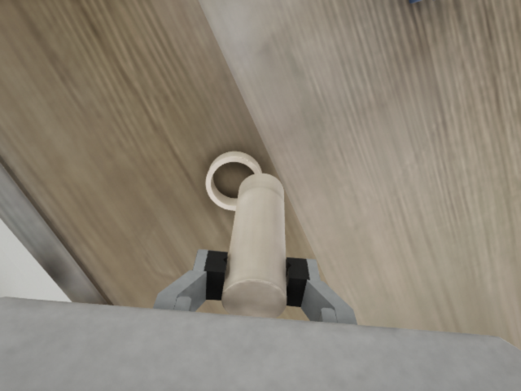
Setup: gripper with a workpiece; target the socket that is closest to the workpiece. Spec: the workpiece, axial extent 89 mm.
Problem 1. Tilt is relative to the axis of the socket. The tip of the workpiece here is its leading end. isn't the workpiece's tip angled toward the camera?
yes
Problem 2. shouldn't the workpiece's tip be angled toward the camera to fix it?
no
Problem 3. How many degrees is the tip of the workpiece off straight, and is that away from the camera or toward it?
12°, toward the camera
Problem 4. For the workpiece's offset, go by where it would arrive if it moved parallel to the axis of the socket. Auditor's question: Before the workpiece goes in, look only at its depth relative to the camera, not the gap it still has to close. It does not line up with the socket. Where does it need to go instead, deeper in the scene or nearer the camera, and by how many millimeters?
Deeper in the scene, 3 mm
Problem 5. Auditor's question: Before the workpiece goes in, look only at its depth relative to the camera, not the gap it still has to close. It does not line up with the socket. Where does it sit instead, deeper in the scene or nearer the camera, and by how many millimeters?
Nearer the camera, 3 mm
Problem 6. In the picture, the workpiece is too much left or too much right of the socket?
Too much right
